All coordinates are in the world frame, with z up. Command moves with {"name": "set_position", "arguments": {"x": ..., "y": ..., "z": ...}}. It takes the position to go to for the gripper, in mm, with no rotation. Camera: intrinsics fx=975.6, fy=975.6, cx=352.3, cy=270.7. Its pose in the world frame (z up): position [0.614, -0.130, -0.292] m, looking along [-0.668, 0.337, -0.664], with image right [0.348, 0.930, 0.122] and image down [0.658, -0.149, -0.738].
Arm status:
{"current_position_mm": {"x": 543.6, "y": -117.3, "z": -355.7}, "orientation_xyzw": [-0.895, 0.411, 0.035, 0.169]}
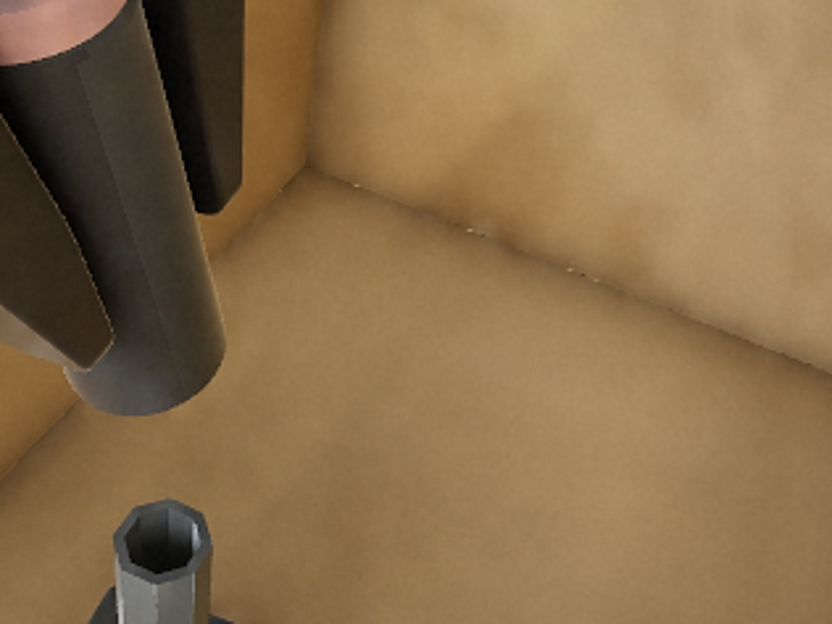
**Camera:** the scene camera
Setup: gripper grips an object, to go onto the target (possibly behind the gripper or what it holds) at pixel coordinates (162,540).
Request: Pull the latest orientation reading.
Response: [-0.895, 0.411, 0.035, 0.169]

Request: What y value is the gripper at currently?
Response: -117.3

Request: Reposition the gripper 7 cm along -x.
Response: {"name": "set_position", "arguments": {"x": 473.6, "y": -117.3, "z": -355.7}}
